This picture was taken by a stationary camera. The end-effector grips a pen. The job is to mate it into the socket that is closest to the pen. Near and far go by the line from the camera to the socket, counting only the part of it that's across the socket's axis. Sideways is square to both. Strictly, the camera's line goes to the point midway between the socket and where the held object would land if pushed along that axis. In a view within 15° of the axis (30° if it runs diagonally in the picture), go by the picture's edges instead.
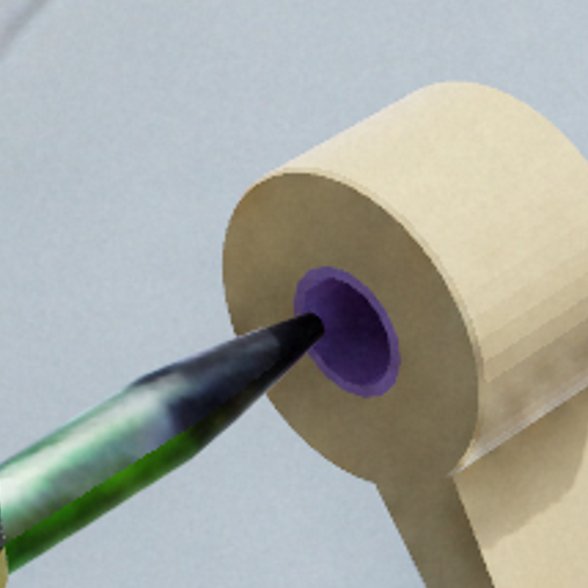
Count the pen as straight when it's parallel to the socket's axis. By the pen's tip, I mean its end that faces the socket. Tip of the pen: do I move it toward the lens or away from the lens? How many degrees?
Away from the lens, 6°
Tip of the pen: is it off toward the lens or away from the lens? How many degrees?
Toward the lens, 6°
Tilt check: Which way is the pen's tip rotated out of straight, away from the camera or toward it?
The tip is rotated 6° toward the camera.
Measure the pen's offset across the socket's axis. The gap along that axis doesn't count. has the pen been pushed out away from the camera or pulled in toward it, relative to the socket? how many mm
pushed out away from the camera, 2 mm
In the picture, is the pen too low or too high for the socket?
It's too high in the picture.
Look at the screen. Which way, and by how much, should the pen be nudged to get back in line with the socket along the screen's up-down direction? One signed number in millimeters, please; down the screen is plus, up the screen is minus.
+2 mm
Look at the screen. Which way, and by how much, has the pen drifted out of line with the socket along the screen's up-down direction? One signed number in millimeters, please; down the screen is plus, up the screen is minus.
-2 mm
